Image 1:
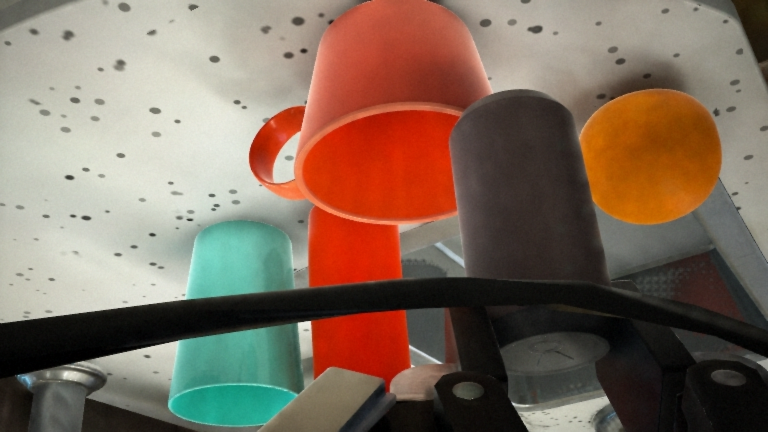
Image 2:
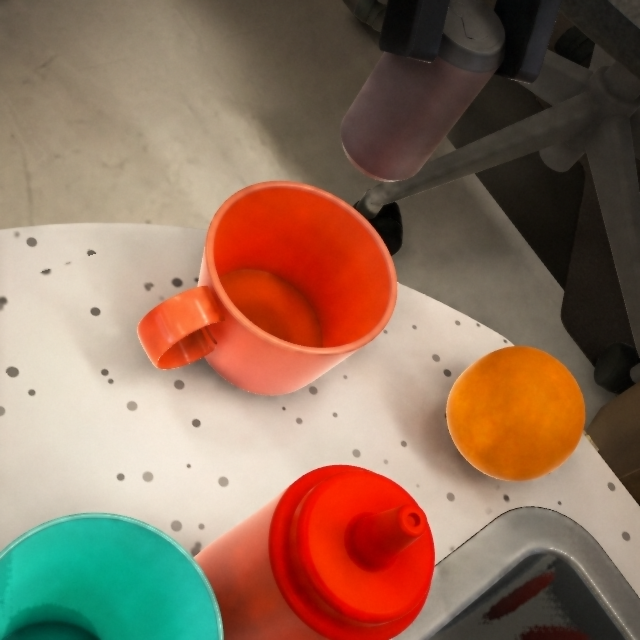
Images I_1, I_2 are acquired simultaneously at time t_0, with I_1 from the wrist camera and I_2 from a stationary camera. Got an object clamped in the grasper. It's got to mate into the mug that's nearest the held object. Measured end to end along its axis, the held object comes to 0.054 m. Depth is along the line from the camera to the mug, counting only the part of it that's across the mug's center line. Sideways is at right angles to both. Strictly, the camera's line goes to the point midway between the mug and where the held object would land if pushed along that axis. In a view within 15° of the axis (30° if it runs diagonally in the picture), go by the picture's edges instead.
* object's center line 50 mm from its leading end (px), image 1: [546, 334]
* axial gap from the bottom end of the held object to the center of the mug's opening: 0.0122 m
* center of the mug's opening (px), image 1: [404, 171]
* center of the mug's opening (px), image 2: [304, 264]
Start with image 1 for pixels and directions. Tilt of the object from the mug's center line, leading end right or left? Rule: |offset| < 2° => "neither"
neither
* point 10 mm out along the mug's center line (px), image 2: [317, 245]
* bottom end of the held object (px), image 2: [376, 150]
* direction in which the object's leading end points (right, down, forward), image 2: [-0.38, 0.48, 0.79]
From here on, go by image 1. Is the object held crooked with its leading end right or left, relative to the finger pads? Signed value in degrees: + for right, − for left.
-1
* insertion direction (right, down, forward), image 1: [-0.05, -0.86, 0.51]
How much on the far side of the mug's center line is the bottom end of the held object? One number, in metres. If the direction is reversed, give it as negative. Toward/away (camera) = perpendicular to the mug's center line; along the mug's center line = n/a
-0.0335
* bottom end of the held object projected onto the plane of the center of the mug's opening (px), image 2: [360, 175]
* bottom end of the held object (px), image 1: [509, 121]
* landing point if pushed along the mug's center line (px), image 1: [502, 78]
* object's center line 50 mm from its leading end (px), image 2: [459, 31]
